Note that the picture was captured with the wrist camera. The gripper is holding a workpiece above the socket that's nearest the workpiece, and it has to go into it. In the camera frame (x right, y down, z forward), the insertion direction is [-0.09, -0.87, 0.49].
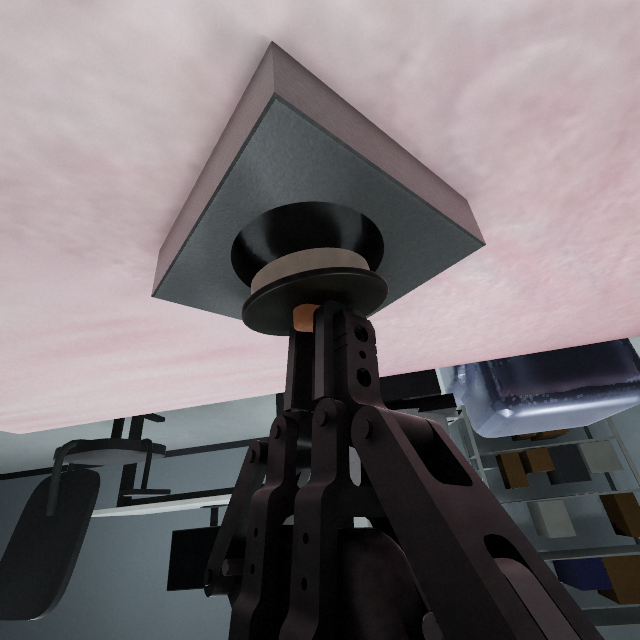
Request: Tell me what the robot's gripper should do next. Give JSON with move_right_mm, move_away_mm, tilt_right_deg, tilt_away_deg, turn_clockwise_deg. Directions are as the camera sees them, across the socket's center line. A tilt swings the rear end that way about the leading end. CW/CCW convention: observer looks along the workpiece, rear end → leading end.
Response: {"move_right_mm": 0.1, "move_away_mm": -7.0, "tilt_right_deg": -6, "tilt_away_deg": -9, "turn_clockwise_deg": 0}
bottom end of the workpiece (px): (310, 280)
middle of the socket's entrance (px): (308, 261)
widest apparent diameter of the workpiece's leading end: 119 px
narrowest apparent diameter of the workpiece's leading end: 55 px
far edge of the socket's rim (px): (312, 301)
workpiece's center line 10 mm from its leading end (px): (314, 302)
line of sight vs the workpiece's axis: 63°
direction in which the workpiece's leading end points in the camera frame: [-0.19, -0.92, 0.35]
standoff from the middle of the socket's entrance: 4.5 mm
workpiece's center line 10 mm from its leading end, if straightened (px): (312, 300)
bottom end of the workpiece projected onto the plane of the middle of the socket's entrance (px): (309, 271)
